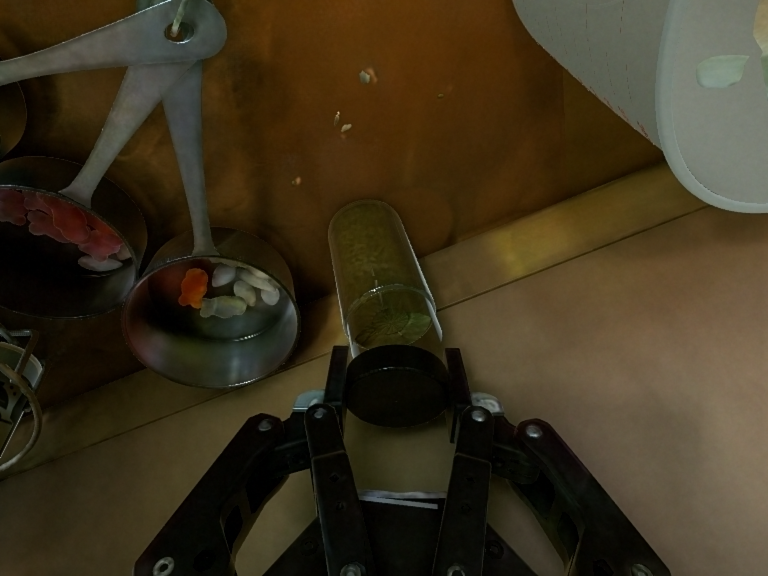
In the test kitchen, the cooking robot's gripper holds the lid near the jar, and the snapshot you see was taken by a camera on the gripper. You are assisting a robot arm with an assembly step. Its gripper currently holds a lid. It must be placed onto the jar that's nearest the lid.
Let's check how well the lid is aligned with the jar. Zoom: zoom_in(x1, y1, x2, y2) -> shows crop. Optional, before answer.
zoom_in(300, 270, 480, 450)
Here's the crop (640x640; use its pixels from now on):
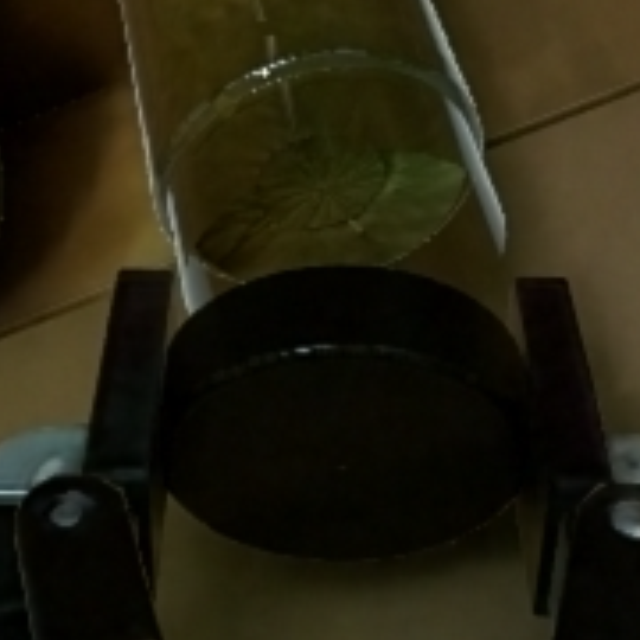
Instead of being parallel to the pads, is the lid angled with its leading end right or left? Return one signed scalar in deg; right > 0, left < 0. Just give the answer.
-0.5
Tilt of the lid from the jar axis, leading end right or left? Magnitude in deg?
11.6° right
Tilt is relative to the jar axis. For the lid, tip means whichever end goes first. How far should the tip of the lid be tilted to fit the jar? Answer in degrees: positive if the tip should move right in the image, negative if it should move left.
-11.6°
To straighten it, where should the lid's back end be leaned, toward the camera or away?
It should be leaned away from the camera.
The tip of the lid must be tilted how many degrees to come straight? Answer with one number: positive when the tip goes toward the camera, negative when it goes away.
+2.4°
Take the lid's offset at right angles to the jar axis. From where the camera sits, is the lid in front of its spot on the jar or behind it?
behind
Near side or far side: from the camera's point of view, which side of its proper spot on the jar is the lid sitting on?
Far side
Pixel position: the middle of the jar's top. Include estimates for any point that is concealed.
(324, 190)
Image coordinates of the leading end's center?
(342, 380)
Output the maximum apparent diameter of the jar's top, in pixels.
292
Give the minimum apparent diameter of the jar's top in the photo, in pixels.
194
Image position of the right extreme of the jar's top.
(466, 151)
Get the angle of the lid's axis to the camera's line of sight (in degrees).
54.1
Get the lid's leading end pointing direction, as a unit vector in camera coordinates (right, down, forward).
[0.01, -0.67, 0.74]
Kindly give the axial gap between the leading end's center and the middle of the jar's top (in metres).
0.0191
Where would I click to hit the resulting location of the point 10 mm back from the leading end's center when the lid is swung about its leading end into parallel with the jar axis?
(360, 448)
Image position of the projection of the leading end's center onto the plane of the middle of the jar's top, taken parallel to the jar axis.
(311, 263)
